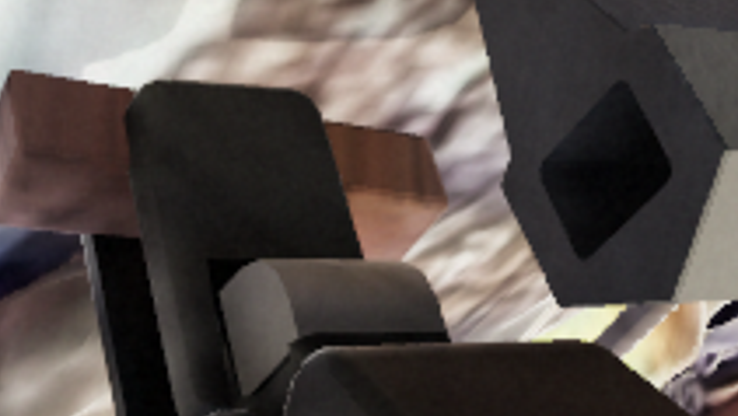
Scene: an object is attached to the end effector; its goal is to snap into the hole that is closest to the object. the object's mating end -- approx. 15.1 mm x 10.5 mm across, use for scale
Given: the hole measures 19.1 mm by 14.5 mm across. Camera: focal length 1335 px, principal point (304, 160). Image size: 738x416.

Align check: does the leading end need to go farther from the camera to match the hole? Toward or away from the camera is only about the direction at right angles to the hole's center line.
No
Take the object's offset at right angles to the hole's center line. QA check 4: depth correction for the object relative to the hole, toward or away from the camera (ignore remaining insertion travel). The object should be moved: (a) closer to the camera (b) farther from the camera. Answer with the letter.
a
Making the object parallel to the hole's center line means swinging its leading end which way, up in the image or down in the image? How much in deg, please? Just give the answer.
Up, 6°
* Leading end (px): (416, 204)
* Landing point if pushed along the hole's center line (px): (528, 204)
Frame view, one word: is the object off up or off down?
down
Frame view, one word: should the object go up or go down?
up
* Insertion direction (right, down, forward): [0.84, 0.01, 0.54]
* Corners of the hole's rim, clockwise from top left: (622, 74), (678, 172), (581, 264), (533, 170)
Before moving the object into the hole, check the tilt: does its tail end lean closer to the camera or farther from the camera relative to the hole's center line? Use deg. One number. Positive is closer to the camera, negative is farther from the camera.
-4
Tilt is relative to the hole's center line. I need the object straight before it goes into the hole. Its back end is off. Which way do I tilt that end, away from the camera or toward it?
Toward the camera.
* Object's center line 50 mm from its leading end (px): (14, 158)
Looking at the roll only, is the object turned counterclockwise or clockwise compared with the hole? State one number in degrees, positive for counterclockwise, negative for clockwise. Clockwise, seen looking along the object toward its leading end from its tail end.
-3
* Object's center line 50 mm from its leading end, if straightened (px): (24, 206)
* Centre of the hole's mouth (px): (601, 171)
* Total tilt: 7°
